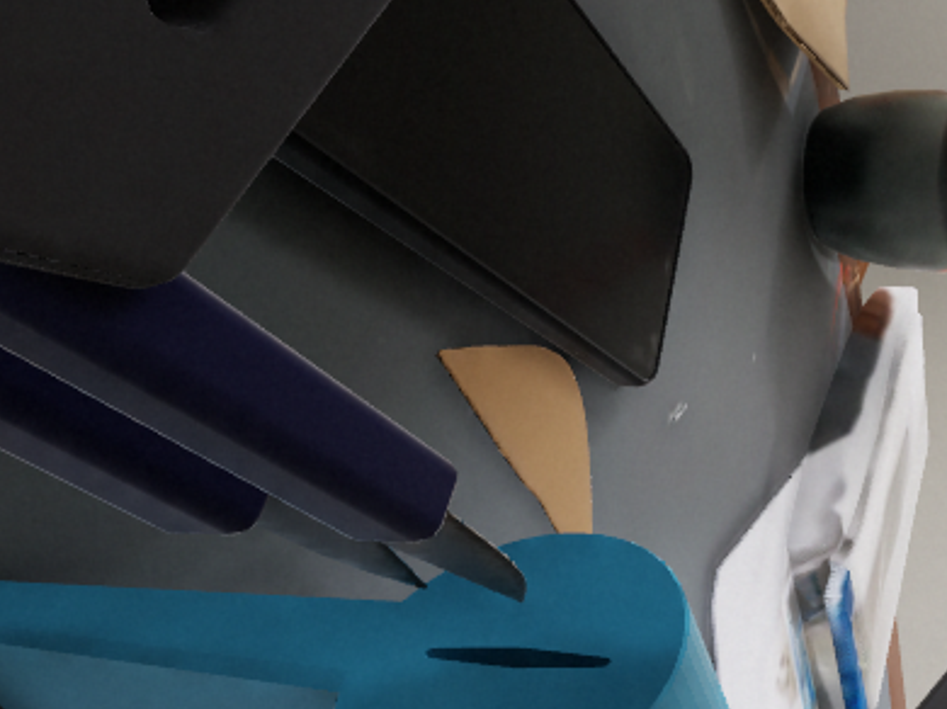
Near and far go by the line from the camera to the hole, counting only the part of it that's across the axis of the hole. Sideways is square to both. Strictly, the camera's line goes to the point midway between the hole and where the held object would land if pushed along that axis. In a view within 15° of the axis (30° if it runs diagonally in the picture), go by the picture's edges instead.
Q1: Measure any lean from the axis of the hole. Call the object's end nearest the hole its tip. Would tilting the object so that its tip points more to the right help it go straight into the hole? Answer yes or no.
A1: no
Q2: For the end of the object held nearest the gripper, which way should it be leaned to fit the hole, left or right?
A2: right
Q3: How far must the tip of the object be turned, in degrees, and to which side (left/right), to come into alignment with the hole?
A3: 11.6 degrees, left
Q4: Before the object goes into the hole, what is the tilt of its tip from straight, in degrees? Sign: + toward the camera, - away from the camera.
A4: -16.8°
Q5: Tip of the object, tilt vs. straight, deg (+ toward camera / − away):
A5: -16.8°
